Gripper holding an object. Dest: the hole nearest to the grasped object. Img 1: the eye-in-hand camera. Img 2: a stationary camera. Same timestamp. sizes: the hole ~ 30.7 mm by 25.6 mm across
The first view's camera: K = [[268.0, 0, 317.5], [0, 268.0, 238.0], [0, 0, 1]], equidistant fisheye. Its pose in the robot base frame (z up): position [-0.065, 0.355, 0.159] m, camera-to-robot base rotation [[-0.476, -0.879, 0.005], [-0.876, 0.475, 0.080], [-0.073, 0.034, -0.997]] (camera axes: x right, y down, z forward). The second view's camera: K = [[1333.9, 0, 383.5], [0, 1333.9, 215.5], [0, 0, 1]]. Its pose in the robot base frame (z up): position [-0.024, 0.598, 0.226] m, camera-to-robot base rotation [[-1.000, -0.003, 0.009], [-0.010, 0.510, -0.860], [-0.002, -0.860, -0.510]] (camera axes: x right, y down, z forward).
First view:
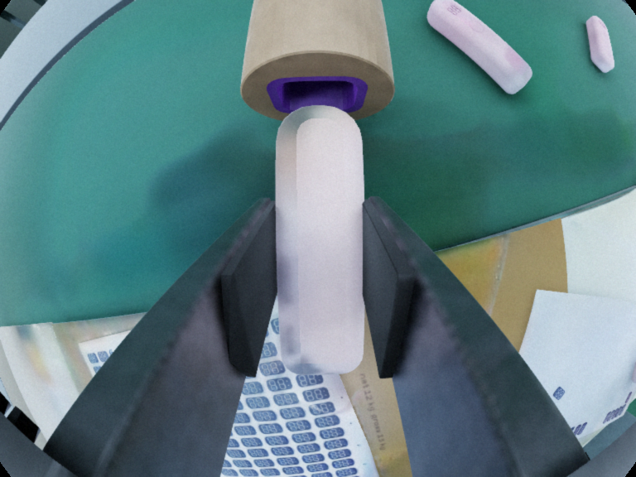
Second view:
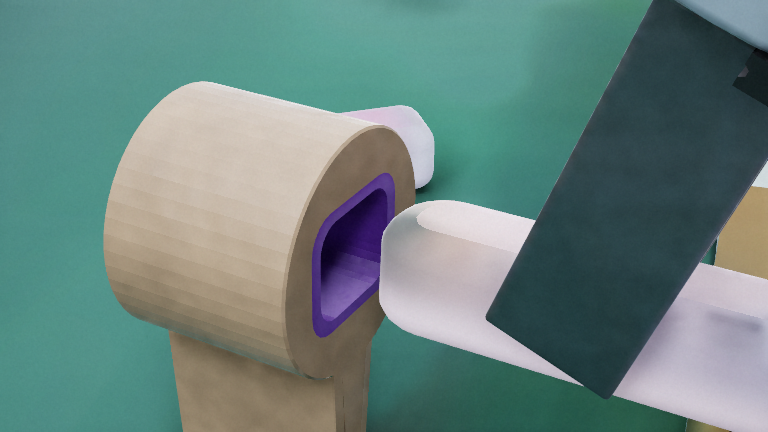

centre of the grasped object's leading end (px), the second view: (389, 253)
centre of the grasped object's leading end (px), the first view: (318, 113)
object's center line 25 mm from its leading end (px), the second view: (489, 281)
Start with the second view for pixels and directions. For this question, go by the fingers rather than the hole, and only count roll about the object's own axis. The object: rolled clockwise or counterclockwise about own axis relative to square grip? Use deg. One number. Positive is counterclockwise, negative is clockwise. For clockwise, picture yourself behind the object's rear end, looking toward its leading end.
-4
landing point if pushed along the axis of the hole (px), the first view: (318, 93)
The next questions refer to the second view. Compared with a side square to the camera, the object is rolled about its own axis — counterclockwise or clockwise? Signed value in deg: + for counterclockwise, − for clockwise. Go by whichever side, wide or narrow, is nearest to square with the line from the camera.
+29
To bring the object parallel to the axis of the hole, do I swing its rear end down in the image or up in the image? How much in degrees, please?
1 degree down
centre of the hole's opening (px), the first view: (317, 96)
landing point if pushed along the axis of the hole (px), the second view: (355, 243)
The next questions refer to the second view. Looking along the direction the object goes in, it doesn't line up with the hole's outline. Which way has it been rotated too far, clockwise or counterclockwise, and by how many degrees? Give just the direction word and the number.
clockwise 4
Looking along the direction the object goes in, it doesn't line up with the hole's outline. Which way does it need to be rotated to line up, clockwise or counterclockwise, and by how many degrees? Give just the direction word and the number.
counterclockwise 4
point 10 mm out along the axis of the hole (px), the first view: (317, 118)
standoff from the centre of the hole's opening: 9 mm
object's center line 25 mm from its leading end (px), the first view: (318, 176)
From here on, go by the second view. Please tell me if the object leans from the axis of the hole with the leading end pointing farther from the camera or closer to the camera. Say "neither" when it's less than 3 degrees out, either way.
neither
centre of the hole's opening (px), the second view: (355, 254)
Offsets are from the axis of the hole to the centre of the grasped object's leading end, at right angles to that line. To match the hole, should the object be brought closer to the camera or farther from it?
Farther
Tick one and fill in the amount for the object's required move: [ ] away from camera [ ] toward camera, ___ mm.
Away from camera, 1 mm
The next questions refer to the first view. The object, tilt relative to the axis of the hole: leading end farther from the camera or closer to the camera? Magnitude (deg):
0 degrees
